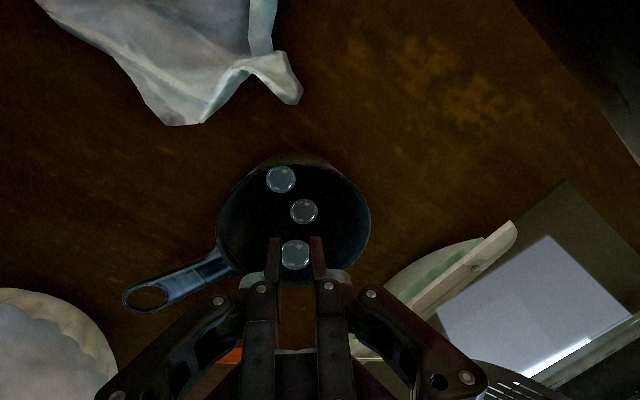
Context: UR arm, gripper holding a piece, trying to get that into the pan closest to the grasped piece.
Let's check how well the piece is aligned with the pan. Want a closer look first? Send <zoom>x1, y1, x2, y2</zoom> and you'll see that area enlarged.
<zoom>160, 110, 430, 380</zoom>
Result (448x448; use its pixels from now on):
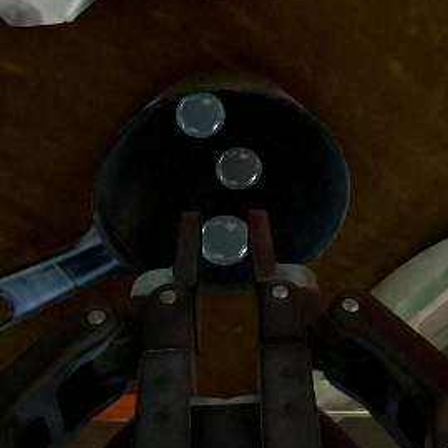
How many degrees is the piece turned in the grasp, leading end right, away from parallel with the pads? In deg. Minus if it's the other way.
0
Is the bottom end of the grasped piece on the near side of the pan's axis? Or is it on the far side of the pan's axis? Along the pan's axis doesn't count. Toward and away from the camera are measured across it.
Far side
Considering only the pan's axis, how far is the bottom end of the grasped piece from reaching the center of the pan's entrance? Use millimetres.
6.0 mm
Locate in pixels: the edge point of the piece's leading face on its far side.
(224, 255)
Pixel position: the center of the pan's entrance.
(222, 200)
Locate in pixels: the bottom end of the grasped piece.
(224, 234)
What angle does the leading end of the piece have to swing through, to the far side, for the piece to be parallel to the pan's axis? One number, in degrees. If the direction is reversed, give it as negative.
-2
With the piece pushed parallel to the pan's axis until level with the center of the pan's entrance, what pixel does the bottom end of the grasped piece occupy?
(224, 224)
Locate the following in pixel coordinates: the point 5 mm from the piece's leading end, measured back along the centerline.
(225, 243)
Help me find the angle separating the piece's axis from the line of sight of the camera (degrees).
36
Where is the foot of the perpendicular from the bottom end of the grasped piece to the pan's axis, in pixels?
(222, 210)
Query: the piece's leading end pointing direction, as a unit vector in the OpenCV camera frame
[-0.07, -0.46, 0.88]
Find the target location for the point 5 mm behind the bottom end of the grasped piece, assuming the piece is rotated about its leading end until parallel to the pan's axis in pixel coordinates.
(224, 243)
